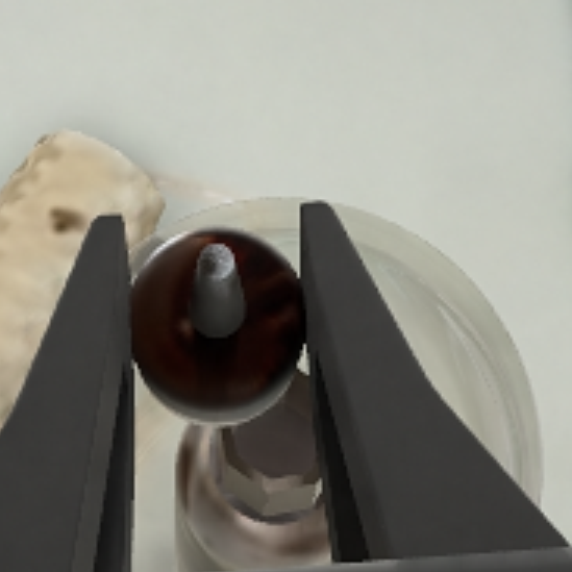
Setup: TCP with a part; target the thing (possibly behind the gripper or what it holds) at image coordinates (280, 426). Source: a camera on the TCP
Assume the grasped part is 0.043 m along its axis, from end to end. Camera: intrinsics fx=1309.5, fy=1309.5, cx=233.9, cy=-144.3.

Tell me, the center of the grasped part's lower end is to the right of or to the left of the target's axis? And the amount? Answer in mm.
9 mm left
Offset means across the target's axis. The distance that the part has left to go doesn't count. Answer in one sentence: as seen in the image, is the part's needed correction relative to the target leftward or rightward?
Its needed correction is rightward.
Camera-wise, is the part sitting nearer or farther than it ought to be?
farther
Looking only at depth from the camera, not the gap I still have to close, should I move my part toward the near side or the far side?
Toward the near side.
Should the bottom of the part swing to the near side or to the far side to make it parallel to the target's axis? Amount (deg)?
12.3 degrees to the near side
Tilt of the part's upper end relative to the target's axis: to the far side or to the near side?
near side
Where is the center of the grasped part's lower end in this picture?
[217, 337]
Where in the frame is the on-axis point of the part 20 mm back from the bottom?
[216, 306]
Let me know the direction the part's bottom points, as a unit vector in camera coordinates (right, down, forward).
[-0.01, 0.49, 0.87]
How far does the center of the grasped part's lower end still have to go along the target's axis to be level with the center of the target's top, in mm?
12 mm
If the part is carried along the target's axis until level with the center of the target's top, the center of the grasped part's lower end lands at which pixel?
[216, 372]
